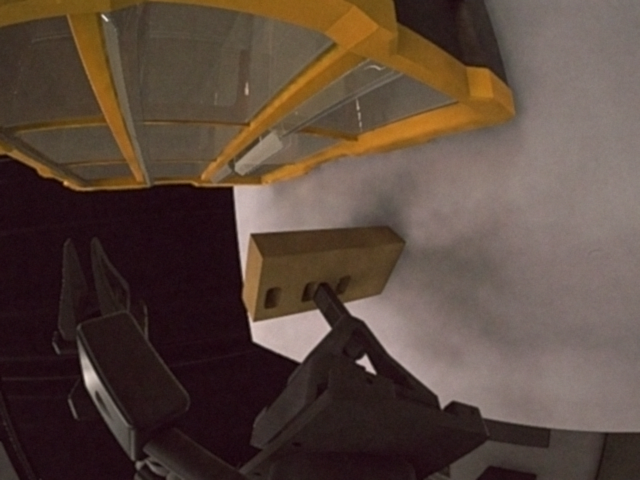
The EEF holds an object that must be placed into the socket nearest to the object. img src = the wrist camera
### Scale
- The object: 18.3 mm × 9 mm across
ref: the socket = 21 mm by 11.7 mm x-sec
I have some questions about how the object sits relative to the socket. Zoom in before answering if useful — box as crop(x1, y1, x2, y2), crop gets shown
crop(300, 260, 400, 360)
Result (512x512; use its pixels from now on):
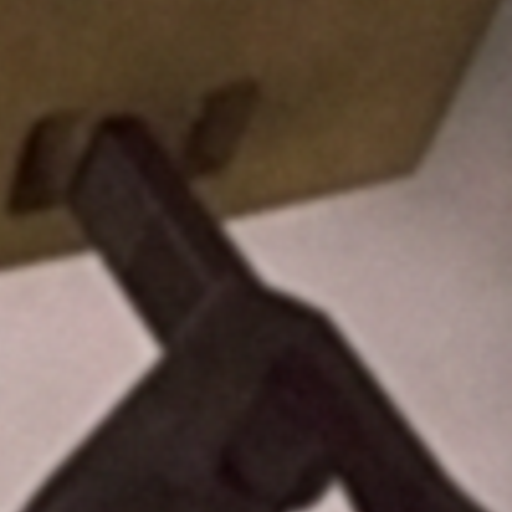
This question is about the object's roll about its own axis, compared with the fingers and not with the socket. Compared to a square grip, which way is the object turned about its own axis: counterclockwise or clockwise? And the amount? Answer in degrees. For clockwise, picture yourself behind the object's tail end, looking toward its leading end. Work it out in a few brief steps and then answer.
Across its leading end, its midline runs from [72, 158] to [125, 152]
Square in the fingers, that would run from [75, 154] to [122, 157]
So it's rolled about 11° counterclockwise
Answer: counterclockwise, 11°
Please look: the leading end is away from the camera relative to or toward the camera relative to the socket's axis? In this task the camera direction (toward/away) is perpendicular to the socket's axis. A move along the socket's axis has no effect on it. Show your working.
Leading end at [99, 155], socket at [50, 163]
Gap along the axis ≈ 0.2 mm
Pushed straight in, it lands at [98, 154]
Its miss has a component of 18.7 px away from the camera
Scale that way ≈ 4.11 px/mm
Offset = 18.7 / 4.11 = 4.5 mm
Answer: away
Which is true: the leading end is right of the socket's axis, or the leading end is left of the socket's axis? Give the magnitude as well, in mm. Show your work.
Leading end at [99, 155], socket at [50, 163]
Gap along the axis ≈ 0.2 mm
Pushed straight in, it lands at [98, 154]
Its miss has a component of 45.4 px right
Scale that way ≈ 7.11 px/mm
Offset = 45.4 / 7.11 = 6.4 mm
Answer: right, 6.4 mm
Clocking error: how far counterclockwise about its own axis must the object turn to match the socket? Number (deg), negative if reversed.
5
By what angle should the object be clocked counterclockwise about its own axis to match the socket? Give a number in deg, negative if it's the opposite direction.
5
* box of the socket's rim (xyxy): [4, 106, 96, 217]
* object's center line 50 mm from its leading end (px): [287, 425]
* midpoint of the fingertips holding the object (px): [234, 351]
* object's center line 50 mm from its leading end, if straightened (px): [285, 427]
